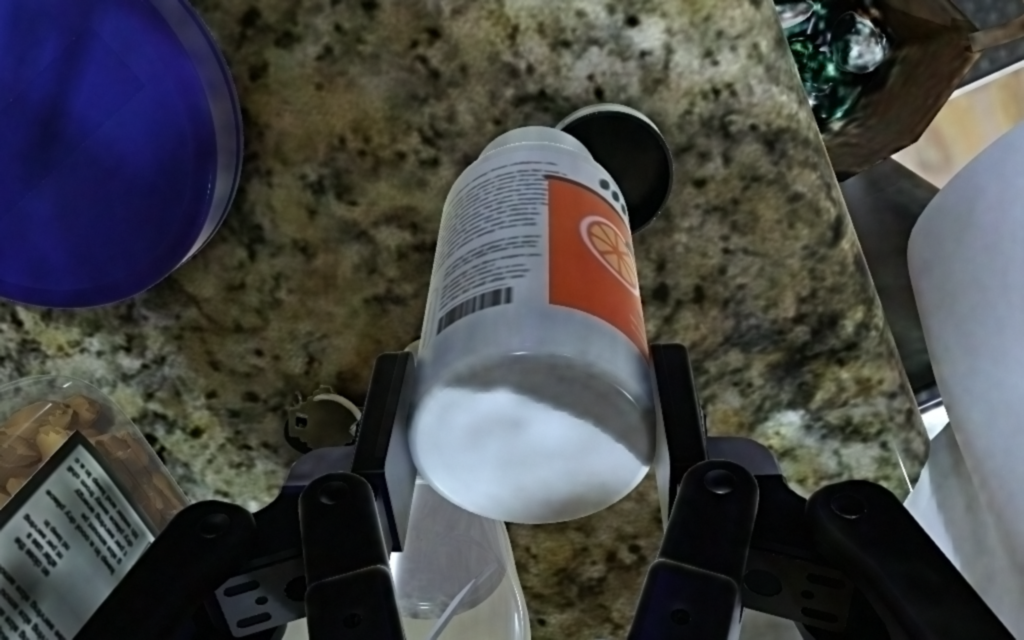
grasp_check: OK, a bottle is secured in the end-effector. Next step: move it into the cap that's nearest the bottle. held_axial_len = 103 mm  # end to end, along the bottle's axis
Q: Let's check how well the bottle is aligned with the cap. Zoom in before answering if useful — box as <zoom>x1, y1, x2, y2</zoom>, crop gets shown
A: <zoom>330, 0, 870, 540</zoom>
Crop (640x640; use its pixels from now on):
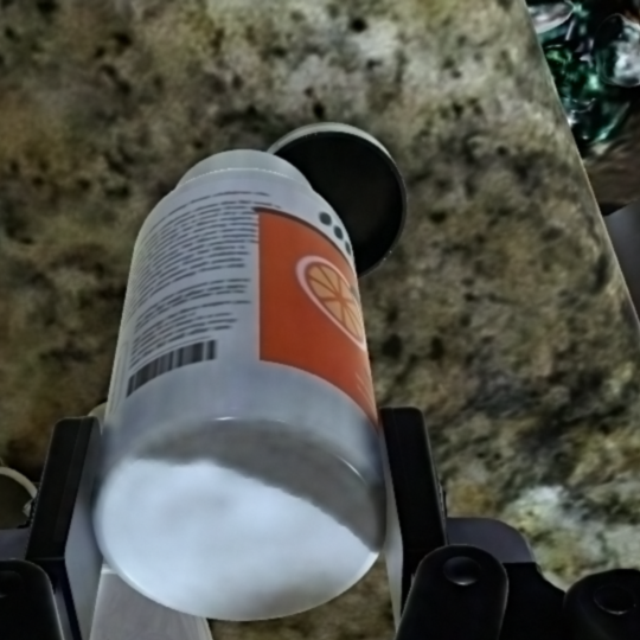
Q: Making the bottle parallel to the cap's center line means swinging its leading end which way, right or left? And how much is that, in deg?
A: left, 1°
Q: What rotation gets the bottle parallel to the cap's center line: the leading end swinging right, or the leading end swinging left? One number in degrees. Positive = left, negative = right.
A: 1
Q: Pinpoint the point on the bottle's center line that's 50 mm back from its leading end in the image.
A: x=241, y=340
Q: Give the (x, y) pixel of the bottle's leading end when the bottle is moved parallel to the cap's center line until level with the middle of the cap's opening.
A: x=243, y=211
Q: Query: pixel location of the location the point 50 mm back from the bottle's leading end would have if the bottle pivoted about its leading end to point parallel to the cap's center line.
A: x=240, y=286
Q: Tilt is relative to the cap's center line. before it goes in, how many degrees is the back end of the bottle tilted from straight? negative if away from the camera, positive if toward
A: -14°
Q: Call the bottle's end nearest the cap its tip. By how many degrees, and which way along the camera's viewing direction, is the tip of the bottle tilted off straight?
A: 14° toward the camera
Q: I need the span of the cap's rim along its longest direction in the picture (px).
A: 151 px
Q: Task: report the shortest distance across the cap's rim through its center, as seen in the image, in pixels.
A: 143 px
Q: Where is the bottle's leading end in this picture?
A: x=243, y=218
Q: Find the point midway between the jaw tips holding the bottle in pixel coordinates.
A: x=241, y=442
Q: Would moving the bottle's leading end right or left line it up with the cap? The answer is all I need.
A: right
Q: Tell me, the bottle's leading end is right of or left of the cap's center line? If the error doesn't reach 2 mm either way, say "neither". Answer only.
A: left
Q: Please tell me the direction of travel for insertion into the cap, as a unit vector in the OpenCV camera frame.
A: [0.04, -0.42, 0.91]
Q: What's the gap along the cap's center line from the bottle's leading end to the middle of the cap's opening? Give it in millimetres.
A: 6.7 mm
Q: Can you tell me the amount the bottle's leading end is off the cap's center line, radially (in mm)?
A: 21.1 mm
